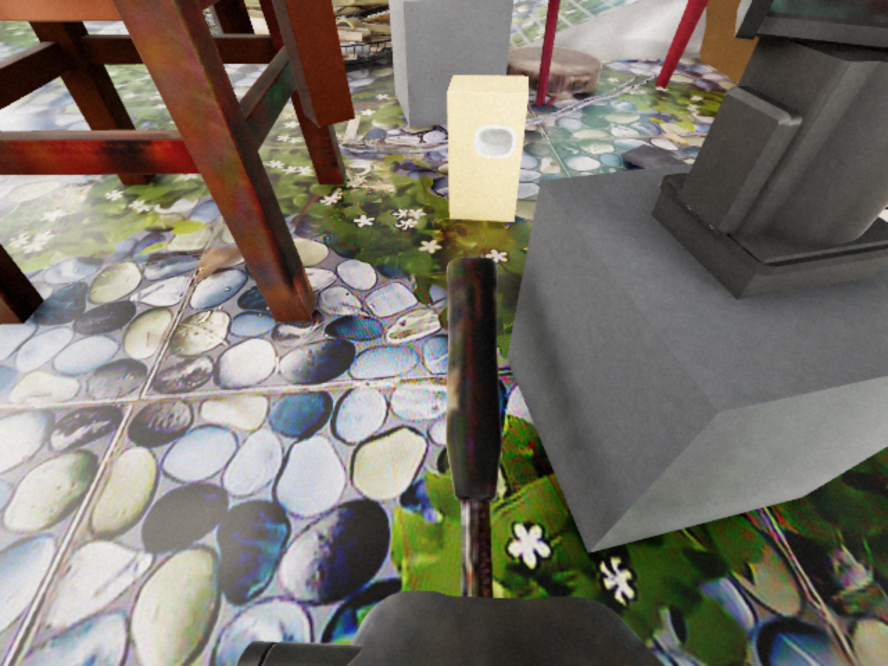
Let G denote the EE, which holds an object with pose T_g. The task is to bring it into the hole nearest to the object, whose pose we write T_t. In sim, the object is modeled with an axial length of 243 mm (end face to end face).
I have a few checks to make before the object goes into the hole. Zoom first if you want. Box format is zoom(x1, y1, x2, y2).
zoom(210, 0, 680, 470)
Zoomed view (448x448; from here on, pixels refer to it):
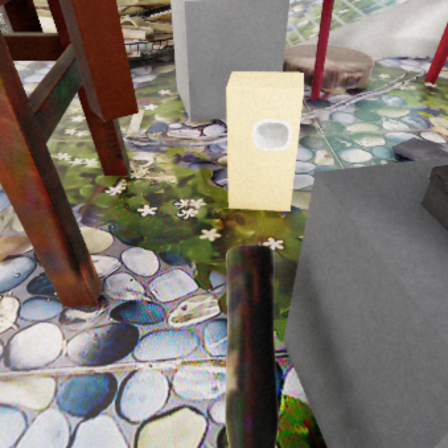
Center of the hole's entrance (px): x=272, y=135
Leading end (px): x=250, y=254
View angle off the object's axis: 52 degrees
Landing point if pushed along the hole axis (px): x=269, y=118
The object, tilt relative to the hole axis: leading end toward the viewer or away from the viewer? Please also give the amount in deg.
13 degrees toward
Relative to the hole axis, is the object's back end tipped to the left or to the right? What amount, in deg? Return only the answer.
6 degrees right
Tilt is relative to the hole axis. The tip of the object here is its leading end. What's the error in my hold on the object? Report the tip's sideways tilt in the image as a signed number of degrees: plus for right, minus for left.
-6°
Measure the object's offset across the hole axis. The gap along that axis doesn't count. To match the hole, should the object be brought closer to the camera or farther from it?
Farther
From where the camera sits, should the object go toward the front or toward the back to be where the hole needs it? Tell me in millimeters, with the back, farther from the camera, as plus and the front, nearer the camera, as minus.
+16.1 mm
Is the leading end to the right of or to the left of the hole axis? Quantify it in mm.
5.0 mm left
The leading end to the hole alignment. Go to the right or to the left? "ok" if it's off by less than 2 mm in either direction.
Right
